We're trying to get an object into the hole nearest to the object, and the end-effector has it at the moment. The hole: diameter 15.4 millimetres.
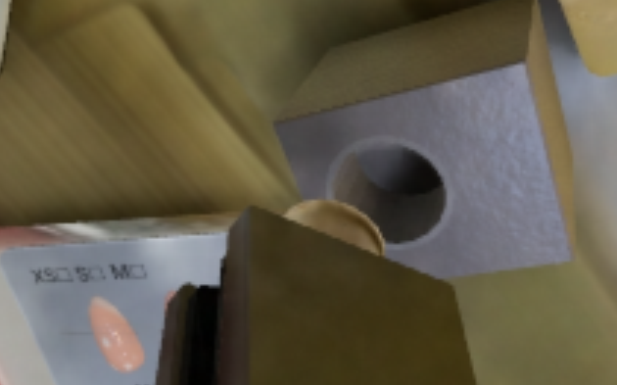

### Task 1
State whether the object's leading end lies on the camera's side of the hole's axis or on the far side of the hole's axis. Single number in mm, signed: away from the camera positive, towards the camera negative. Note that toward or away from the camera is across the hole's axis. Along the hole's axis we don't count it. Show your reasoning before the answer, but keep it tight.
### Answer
Leading end at (330, 244), hole at (388, 195)
Gap along the axis ≈ 21.9 mm
Pushed straight in, it lands at (372, 155)
Its miss has a component of 30.6 px towards the camera
Scale that way ≈ 6.49 px/mm
Offset = 30.6 / 6.49 = 4.7 mm
Answer: -4.7

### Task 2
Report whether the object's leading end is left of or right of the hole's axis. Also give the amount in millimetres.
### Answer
Left, 4.0 mm

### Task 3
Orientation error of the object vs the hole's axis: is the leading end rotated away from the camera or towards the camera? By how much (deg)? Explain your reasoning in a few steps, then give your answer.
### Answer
If it were straight, the object would be seen about 36° from end-on
It's seen about 41° from end-on
Its rear end leans 41 - 36 = 5° away from the camera, so its leading end points towards the camera
Answer: Towards, 5°
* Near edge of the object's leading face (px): (347, 203)
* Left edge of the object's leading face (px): (278, 223)
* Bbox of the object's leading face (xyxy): [277, 198, 385, 286]
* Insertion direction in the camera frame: [0.29, -0.51, 0.81]
